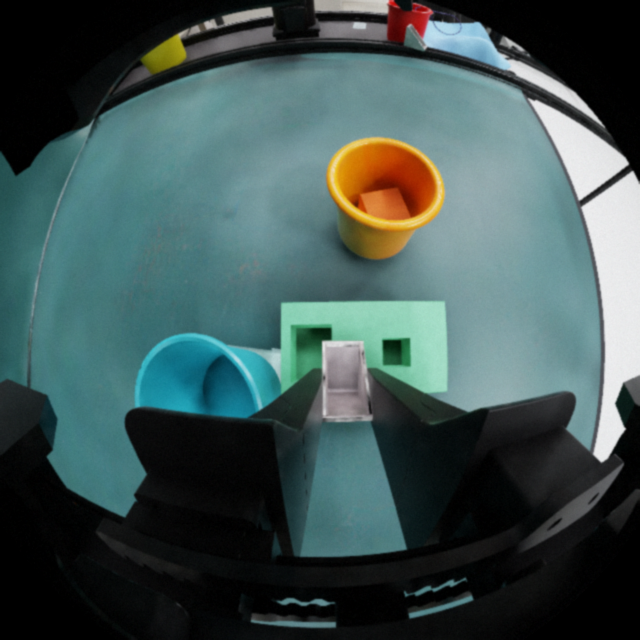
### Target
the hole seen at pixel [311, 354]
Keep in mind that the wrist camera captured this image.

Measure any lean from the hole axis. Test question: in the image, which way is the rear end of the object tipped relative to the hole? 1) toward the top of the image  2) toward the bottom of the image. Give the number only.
2
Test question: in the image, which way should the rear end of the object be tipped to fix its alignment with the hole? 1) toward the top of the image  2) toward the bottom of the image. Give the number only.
1
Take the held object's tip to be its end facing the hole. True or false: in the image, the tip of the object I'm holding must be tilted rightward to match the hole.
True
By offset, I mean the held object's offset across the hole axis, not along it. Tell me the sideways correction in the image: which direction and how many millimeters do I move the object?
Left, 15 mm
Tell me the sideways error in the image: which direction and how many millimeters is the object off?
Right, 15 mm
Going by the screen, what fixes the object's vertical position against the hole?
Bring it higher
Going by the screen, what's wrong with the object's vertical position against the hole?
It's low
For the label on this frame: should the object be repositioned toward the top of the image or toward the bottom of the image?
Top
